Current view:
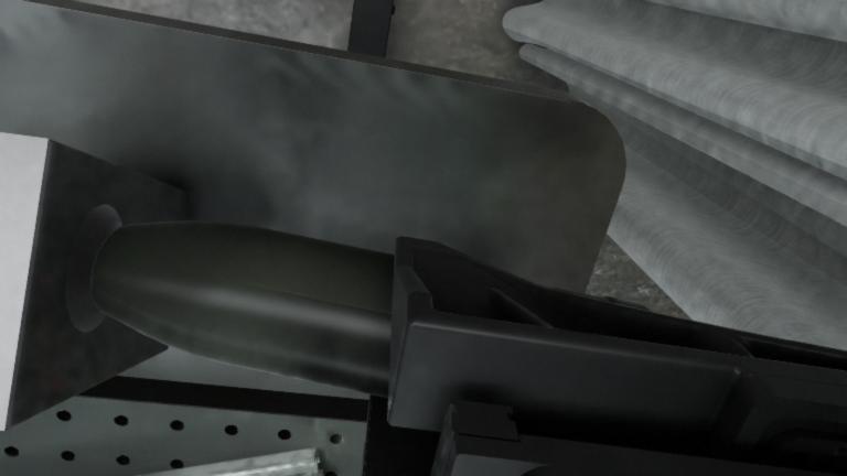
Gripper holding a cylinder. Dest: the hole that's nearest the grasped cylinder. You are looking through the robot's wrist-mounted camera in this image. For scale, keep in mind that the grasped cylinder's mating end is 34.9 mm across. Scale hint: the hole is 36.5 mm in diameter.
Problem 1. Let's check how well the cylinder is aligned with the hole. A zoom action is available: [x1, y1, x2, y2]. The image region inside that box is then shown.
[0, 16, 460, 476]
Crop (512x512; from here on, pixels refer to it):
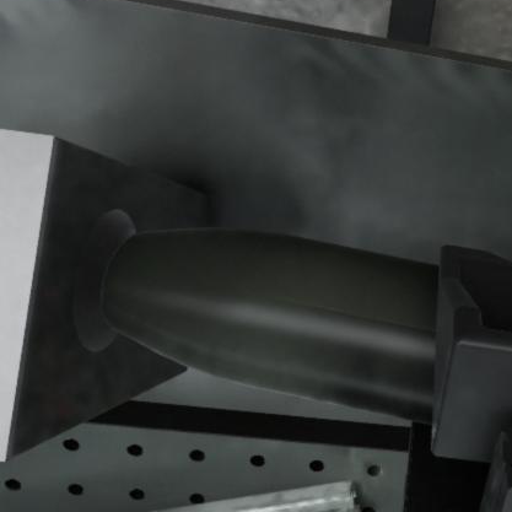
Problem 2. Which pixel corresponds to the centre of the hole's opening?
(109, 280)
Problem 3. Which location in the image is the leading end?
(126, 279)
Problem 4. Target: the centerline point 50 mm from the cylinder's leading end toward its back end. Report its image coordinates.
(322, 320)
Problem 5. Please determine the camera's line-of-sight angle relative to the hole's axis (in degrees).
68°
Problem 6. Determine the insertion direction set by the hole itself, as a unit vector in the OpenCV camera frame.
[-0.99, -0.12, -0.11]
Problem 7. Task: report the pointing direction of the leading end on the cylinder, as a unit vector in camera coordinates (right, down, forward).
[-0.98, -0.20, -0.01]
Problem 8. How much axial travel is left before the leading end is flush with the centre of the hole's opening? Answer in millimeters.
5.8 mm
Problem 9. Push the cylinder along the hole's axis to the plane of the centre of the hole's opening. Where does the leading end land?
(102, 276)
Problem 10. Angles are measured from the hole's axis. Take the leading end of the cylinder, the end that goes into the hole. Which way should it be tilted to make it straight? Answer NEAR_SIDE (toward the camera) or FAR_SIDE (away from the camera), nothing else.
NEAR_SIDE
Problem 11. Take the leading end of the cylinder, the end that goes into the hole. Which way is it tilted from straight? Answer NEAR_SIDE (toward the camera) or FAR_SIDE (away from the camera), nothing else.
FAR_SIDE
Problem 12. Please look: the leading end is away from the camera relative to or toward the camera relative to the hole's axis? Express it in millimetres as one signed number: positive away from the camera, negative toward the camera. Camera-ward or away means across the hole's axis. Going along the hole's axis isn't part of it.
-4.3
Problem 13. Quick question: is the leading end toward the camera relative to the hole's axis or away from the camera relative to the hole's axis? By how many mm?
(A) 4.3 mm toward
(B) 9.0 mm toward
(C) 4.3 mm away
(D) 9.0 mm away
A
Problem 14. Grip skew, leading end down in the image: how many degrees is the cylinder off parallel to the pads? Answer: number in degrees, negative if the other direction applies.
-1
